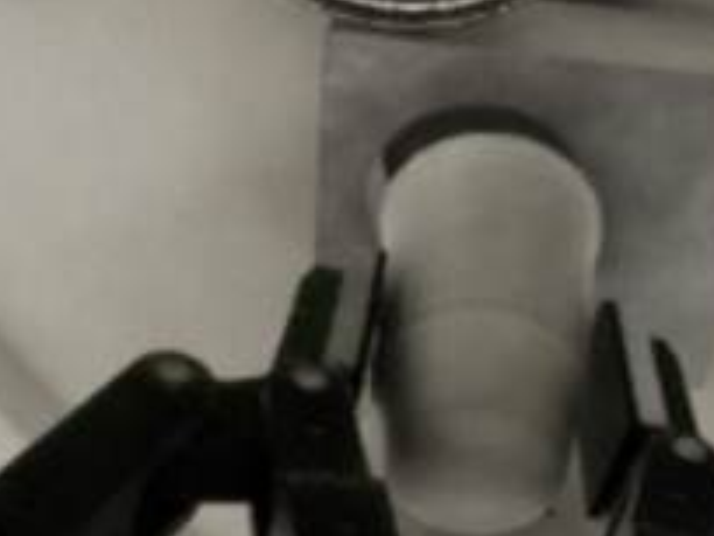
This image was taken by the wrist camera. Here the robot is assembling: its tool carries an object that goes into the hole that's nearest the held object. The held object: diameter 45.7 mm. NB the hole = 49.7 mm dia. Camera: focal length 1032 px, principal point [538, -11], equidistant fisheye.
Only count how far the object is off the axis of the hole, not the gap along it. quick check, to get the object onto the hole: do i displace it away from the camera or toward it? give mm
away from the camera, 4.6 mm
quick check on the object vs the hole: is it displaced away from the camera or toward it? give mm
toward the camera, 4.6 mm
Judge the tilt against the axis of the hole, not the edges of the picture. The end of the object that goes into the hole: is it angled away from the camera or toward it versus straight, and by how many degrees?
Toward the camera, 5°
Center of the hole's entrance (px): [477, 205]
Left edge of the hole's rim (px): [366, 197]
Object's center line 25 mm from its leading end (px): [487, 303]
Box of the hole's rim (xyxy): [366, 104, 588, 297]
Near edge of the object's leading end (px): [497, 131]
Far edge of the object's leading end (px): [484, 309]
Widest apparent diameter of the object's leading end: 220 px
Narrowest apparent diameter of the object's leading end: 177 px
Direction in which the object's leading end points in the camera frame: [-0.01, -0.38, 0.92]
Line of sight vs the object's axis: 36 degrees
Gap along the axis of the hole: 16.5 mm
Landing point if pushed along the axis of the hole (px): [492, 188]
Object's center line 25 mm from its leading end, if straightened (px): [486, 293]
